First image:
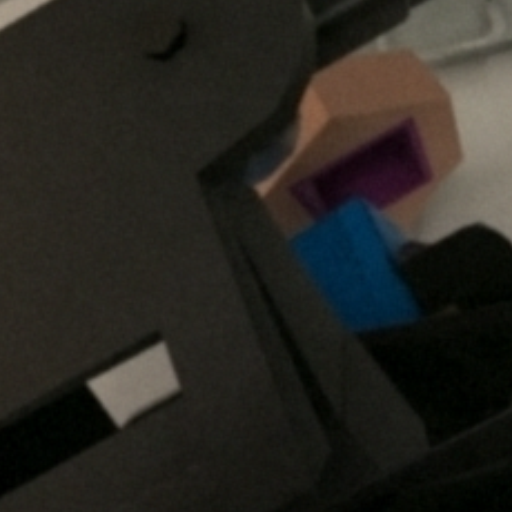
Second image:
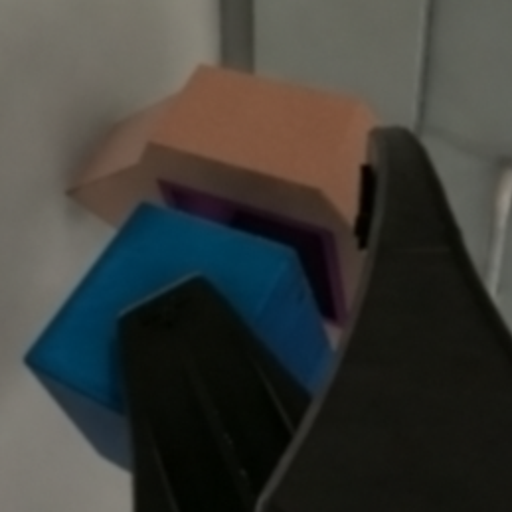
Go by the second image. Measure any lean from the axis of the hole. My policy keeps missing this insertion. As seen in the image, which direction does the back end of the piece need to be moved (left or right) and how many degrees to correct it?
Right, 5 degrees

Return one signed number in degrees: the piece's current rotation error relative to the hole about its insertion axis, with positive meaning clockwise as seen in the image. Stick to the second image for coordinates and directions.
-8

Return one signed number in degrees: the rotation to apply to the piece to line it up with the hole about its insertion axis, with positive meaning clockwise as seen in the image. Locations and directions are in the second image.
8

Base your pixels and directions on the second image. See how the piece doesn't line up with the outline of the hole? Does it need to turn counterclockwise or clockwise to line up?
clockwise

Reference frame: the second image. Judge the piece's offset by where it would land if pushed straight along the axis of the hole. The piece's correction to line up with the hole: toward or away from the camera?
Away
